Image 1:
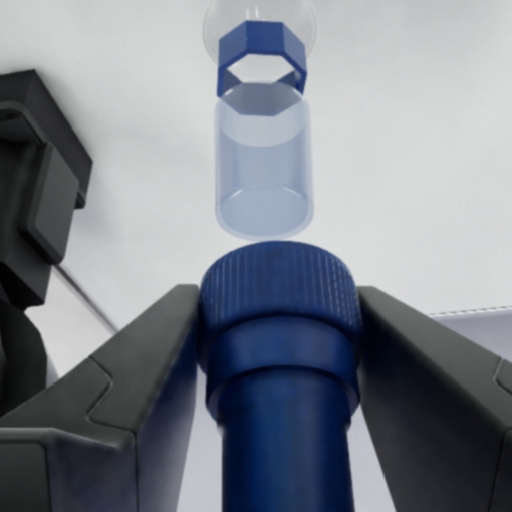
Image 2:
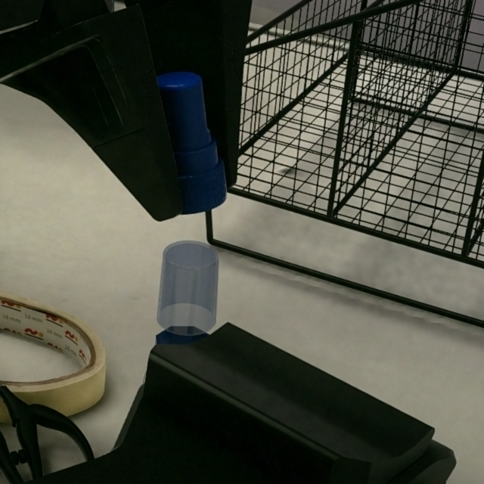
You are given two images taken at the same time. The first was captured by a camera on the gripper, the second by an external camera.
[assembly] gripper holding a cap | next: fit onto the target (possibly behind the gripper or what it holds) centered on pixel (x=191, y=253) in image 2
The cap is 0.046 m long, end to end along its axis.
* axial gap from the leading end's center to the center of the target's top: 19.7 mm
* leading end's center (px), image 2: [187, 200]
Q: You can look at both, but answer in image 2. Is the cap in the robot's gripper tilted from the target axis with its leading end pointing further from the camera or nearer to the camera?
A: nearer
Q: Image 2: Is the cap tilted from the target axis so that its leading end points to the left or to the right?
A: right
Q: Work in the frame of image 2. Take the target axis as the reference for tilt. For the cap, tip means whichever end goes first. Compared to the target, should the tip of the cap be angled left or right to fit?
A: Left.
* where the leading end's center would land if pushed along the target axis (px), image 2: [184, 247]
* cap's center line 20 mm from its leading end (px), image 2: [182, 147]
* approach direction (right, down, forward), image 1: [-0.01, -0.79, 0.61]
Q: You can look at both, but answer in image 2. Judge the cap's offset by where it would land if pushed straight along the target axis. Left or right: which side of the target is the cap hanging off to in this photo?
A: left
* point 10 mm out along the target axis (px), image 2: [192, 229]
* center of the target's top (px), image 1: [264, 216]
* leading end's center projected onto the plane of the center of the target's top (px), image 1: [273, 204]
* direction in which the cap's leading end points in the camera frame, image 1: [-0.01, -0.67, 0.74]
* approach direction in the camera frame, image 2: [-0.08, 0.86, 0.50]
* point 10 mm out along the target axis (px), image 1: [265, 258]
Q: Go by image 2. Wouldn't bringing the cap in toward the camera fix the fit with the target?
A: Yes
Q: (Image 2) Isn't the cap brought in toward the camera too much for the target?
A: No
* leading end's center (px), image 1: [277, 292]
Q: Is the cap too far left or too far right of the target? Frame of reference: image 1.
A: right
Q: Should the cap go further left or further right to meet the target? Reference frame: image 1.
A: left
